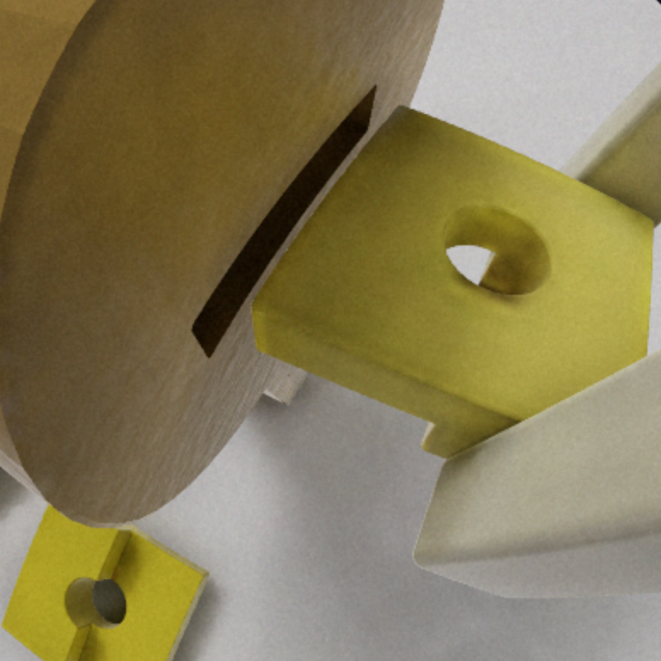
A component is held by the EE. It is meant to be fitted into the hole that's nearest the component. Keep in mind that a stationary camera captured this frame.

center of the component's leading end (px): (333, 203)
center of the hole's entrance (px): (294, 204)
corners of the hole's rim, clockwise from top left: (377, 82), (368, 129), (209, 359), (190, 328)
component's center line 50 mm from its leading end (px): (628, 332)
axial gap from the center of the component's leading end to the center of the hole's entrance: 6 mm
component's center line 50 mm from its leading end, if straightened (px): (620, 350)
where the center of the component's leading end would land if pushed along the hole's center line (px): (301, 189)
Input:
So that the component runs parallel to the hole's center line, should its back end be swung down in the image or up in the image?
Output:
down
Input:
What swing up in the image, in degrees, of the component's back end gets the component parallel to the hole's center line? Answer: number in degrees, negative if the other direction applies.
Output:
-4
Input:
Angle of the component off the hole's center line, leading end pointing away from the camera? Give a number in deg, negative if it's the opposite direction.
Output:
0
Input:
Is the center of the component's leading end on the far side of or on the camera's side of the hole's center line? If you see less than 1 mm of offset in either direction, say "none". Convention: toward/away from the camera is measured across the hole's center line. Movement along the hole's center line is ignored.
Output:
none
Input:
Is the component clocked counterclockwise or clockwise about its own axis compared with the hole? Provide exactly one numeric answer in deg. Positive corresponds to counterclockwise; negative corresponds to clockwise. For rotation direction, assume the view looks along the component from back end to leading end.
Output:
-9
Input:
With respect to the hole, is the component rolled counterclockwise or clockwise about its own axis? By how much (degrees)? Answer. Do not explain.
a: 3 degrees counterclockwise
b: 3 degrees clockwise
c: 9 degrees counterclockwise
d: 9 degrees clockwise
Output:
d
